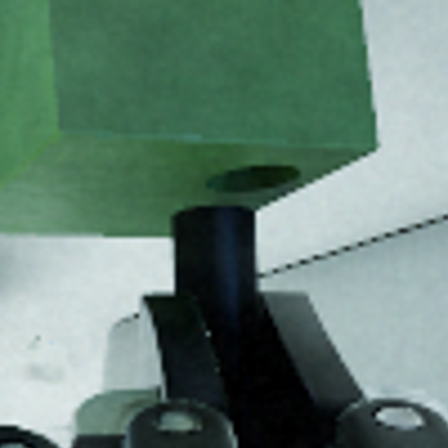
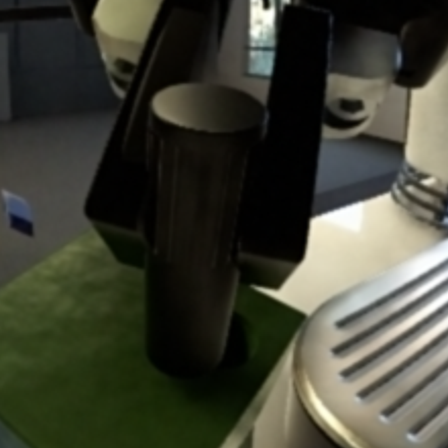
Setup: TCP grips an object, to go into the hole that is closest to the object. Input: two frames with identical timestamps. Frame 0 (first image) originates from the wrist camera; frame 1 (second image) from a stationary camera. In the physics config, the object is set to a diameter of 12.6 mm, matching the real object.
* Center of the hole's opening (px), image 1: (252,179)
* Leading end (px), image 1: (212,214)
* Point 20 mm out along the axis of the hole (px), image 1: (267,314)
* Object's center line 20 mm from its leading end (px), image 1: (218,346)
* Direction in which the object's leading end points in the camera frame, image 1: [-0.01, -0.99, 0.15]
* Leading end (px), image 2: (184,346)
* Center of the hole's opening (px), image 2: (219,336)
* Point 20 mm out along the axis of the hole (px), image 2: (241,255)
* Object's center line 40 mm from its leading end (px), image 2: (207,121)
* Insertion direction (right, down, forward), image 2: [-0.17, 0.86, 0.48]
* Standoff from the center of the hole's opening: 3 mm
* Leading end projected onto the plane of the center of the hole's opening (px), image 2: (182,358)
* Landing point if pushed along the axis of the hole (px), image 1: (210,193)
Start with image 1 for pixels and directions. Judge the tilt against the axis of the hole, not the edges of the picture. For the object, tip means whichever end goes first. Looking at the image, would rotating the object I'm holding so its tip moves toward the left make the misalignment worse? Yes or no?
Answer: No
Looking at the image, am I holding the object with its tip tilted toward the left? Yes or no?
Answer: No
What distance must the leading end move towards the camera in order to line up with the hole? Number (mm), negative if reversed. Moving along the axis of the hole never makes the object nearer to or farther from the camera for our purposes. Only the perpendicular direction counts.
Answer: 5
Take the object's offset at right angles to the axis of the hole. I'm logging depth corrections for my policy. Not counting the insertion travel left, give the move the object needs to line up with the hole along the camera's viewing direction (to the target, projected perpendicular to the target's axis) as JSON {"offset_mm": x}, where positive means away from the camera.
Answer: {"offset_mm": -5}
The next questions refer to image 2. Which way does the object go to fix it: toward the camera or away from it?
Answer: Away from the camera, 6 mm.
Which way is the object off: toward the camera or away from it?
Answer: Toward the camera, 6 mm.
